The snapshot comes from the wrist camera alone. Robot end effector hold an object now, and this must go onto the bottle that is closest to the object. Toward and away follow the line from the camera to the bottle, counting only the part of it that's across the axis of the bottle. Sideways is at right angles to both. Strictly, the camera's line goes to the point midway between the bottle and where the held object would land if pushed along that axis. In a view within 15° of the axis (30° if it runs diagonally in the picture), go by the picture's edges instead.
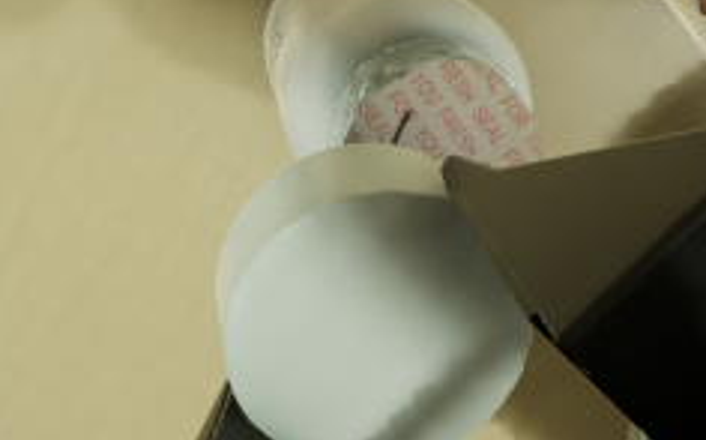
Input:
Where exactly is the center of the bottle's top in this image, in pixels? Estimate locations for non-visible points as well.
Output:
x=446, y=162
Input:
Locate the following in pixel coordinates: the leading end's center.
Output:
x=359, y=276
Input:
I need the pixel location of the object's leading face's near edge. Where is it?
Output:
x=297, y=159
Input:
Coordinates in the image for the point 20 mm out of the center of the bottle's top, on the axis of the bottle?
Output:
x=478, y=211
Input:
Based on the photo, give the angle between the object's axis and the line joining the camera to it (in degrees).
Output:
31°
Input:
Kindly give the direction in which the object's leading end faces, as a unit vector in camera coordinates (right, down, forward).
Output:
[-0.12, -0.24, 0.96]
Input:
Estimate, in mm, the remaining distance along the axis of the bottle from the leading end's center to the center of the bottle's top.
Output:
22.7 mm
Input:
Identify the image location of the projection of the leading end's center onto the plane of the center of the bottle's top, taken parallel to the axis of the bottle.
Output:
x=337, y=213
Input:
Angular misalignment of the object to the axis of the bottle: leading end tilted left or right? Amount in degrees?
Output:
0°
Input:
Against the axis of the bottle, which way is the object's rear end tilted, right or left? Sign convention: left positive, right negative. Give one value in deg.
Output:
0
